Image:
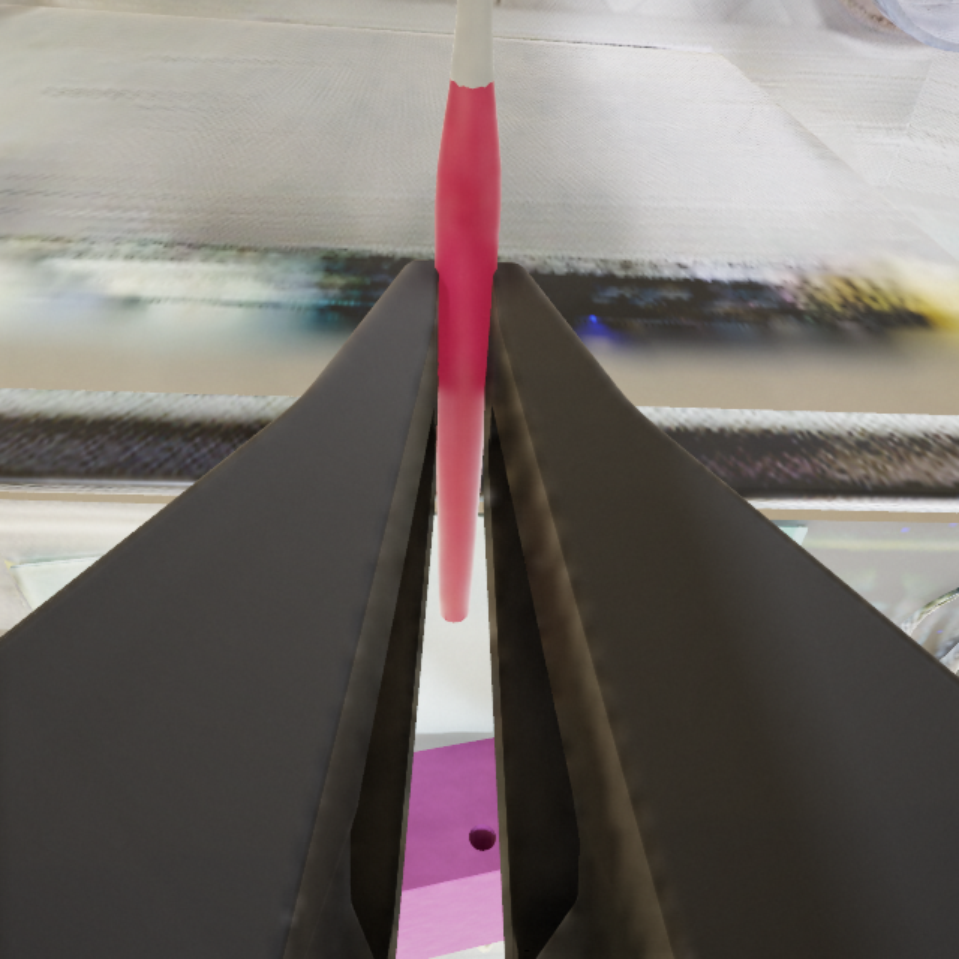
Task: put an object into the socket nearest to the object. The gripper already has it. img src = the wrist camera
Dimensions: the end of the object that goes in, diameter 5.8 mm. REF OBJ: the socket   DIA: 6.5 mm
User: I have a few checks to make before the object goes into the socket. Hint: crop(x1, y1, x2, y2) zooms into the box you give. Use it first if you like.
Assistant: crop(220, 410, 700, 890)
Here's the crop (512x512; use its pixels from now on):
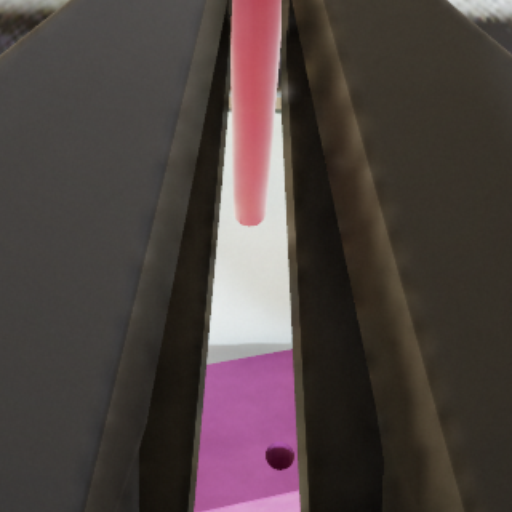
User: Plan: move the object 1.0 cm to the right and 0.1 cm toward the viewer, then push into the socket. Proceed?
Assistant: Not yet. Tilt the object's rear end 17 degrees away from the viewer, pivoting on its leading end. Then make that move, and guide it straight in.
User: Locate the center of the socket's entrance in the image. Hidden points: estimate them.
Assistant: (279, 455)
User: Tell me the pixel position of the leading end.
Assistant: (249, 213)
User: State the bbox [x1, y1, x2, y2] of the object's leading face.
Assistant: [233, 198, 265, 229]
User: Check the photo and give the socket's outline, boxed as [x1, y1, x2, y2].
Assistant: [265, 441, 294, 470]
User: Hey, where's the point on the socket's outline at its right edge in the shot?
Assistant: (294, 457)
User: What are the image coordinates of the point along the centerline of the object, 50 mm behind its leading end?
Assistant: (256, 33)
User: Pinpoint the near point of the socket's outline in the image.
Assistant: (278, 470)
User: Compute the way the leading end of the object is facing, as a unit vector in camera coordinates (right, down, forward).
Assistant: [-0.04, 0.56, 0.83]
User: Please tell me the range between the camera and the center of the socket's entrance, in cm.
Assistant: 20.7 cm
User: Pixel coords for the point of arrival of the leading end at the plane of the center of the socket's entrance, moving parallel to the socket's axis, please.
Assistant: (235, 445)
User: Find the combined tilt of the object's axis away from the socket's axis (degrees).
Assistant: 17 degrees
